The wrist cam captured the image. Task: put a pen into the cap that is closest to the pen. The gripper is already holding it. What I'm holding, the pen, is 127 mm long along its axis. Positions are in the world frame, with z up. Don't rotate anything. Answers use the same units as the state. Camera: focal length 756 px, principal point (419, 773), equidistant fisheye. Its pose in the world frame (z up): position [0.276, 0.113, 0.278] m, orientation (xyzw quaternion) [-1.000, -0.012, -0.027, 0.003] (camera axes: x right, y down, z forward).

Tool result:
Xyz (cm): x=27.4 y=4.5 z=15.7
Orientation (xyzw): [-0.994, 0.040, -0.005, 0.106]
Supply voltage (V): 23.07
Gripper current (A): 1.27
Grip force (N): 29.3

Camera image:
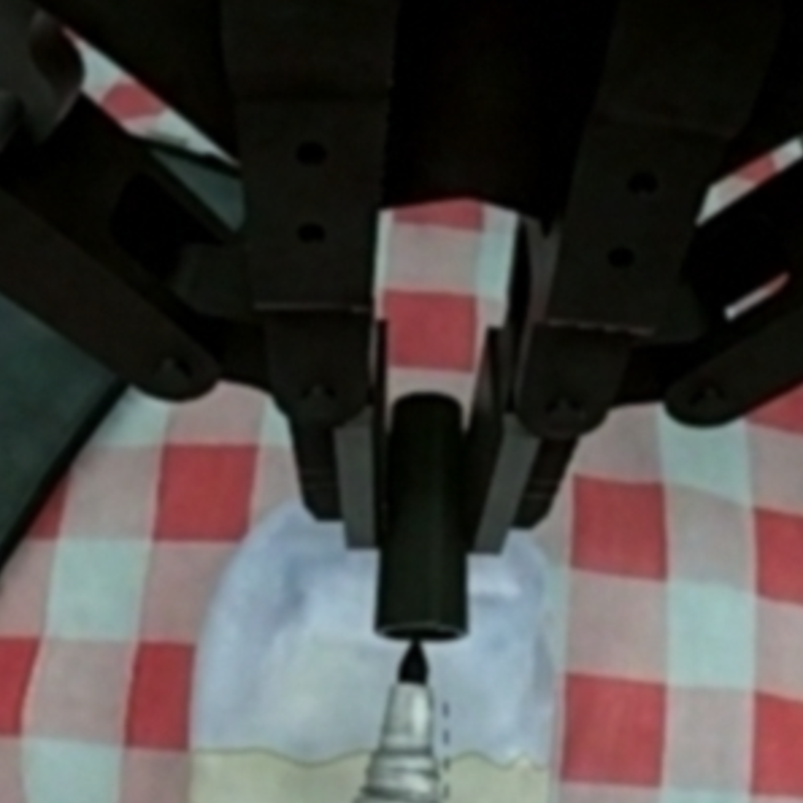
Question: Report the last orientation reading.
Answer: [-0.994, 0.040, -0.005, 0.106]

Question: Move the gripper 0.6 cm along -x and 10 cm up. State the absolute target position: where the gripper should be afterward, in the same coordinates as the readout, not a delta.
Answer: x=26.8 y=4.5 z=25.7
